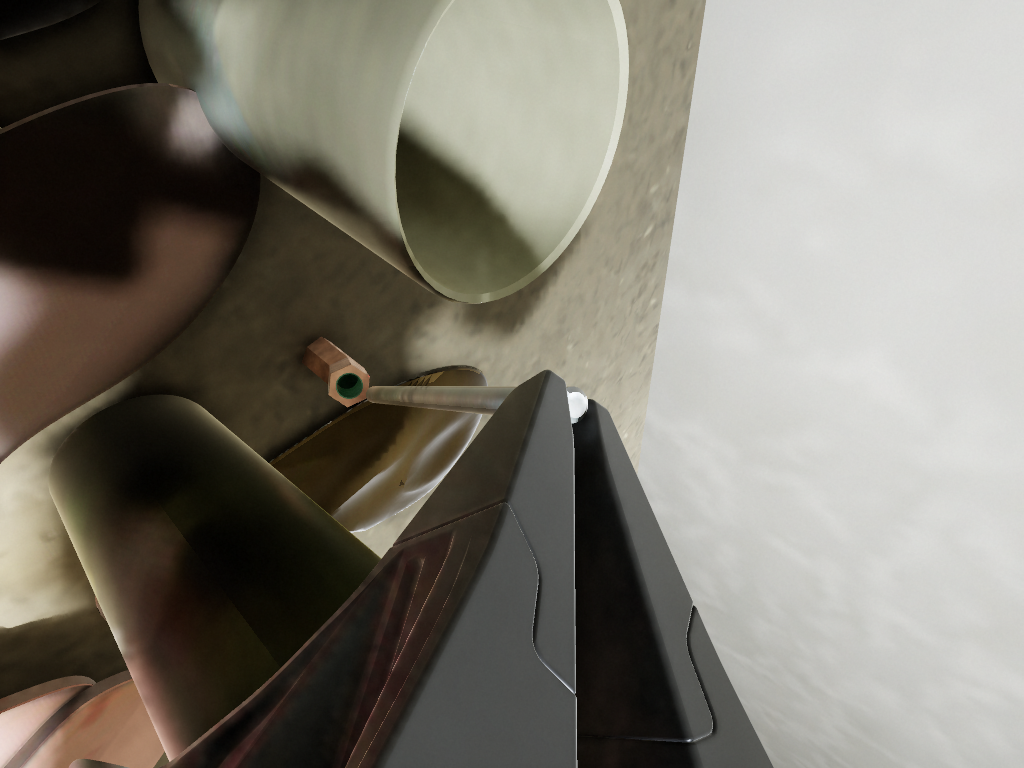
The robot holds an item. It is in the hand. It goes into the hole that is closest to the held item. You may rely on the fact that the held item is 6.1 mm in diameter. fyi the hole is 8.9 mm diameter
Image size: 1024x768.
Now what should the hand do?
Swing the item's tail end 9.4° to the left and 6.8° toward the bottom of the picture, pivoting on its leading end. Move the item 8.5 mm to the left and 3.4 mm toward the top of the picture. Then push it straight in.
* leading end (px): [373, 394]
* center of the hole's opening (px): [349, 385]
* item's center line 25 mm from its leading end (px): [391, 395]
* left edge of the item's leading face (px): [365, 394]
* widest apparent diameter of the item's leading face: 17 px
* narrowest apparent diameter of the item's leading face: 16 px
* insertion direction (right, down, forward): [-0.31, -0.12, 0.94]
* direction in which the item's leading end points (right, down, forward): [-0.45, 0.00, 0.89]
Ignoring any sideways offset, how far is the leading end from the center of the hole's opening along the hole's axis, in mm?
Hard to tell when looking along the axis: probably 0 to 21 mm. A side view would settle it.
